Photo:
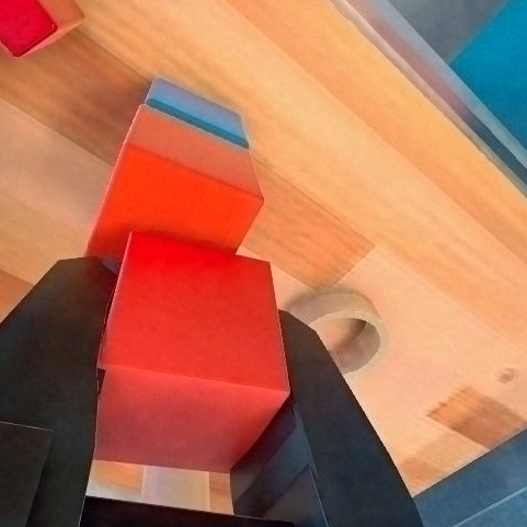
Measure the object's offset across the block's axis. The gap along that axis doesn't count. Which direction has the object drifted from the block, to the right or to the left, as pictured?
It has drifted to the right.

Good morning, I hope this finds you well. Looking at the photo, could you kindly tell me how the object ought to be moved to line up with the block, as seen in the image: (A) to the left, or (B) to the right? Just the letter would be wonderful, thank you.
A

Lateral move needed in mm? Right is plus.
-9.1 mm

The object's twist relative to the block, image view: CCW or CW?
CCW

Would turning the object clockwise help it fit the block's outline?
Yes.

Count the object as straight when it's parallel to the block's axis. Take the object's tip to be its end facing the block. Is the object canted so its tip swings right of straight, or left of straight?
Right

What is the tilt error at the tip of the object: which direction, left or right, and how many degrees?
Right, 2°

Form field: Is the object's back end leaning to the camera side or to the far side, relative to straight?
The back end leans 6° to the far side.

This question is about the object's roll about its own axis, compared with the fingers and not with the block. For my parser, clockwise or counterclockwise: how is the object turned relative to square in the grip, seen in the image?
counterclockwise

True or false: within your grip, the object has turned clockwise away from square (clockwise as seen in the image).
False

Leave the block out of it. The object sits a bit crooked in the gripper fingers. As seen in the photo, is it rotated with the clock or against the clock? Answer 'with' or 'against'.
against
